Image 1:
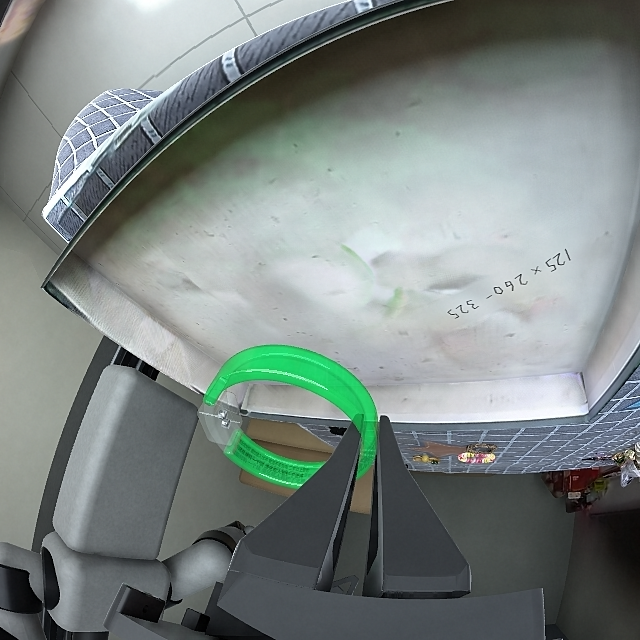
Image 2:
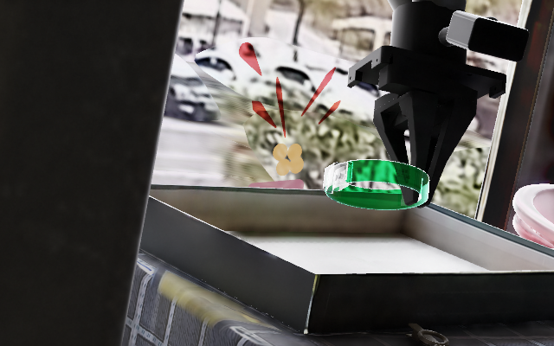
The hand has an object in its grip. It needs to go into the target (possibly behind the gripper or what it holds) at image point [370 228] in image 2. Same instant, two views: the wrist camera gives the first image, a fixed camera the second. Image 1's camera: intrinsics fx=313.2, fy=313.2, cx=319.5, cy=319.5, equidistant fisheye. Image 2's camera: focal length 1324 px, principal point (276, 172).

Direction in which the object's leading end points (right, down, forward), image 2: [-0.10, 0.95, -0.28]
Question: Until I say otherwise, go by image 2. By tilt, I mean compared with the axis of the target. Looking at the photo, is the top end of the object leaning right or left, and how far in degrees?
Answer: Left, 7°
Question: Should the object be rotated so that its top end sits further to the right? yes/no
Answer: yes
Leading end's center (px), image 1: (293, 417)
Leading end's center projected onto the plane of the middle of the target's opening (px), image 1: (306, 366)
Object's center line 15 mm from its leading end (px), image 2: (377, 175)
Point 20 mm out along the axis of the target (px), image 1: (298, 407)
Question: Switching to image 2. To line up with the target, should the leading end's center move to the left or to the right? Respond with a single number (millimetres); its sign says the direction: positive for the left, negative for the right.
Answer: -0.6
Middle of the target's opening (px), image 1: (308, 365)
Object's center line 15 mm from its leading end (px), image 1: (284, 444)
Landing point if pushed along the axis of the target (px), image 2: (369, 228)
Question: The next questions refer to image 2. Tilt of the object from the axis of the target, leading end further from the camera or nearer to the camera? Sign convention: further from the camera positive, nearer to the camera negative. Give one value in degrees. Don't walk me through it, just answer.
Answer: -25
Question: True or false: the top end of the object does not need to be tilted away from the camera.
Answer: True
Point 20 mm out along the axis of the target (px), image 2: (375, 201)
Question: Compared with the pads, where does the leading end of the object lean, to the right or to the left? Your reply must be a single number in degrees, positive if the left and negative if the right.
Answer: 1
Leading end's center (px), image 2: (376, 195)
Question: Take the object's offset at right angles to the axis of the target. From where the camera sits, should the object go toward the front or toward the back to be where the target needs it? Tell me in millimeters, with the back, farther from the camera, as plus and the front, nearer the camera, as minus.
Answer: +2.4 mm
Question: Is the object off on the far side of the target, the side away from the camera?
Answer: No
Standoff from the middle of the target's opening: 24.2 mm
